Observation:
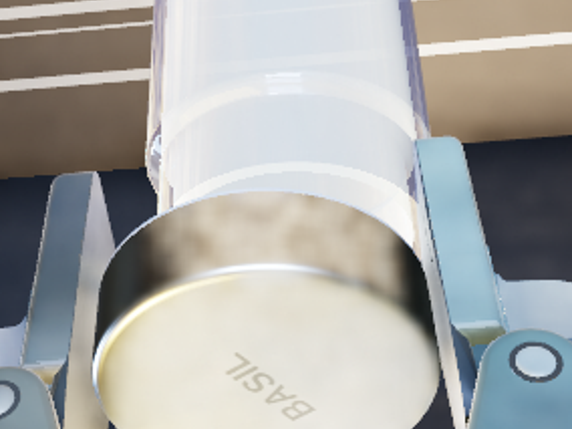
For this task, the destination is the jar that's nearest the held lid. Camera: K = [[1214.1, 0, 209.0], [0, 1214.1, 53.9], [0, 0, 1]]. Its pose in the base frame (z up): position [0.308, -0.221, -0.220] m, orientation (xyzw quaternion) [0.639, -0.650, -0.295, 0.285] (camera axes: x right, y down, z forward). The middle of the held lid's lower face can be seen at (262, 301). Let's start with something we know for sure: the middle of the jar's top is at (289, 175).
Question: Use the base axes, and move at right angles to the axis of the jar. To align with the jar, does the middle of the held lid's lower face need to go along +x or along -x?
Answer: -x
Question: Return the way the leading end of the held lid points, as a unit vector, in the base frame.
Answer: [-0.16, 0.00, -0.99]
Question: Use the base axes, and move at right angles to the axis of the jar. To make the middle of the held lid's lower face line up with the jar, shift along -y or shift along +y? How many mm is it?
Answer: -y, 4.6 mm
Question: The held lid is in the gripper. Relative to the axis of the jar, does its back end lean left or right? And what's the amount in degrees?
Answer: Right, 0.6 deg
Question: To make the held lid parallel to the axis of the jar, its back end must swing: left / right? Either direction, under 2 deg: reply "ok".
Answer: ok
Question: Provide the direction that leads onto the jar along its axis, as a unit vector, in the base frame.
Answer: [0.00, 0.00, -1.00]
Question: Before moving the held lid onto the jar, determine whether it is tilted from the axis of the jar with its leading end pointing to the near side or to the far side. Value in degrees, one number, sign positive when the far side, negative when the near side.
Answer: 9.4
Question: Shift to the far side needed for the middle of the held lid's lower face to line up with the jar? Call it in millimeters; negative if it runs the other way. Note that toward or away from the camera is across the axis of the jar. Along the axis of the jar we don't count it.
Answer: 4.5
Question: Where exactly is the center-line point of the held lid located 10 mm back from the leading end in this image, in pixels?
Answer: (265, 362)
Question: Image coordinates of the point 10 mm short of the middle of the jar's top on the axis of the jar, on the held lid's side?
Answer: (291, 230)
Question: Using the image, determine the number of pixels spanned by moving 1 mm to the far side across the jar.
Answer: 3.9
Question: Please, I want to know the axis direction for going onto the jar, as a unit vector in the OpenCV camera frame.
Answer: [0.01, -0.75, 0.66]
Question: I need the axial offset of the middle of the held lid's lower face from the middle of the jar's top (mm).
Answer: 24.3 mm
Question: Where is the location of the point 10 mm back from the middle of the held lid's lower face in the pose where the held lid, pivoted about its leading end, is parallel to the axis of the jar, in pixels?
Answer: (264, 369)
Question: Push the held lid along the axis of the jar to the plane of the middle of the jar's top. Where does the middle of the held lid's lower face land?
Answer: (259, 158)
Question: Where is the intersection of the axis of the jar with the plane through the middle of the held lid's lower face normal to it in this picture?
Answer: (295, 317)
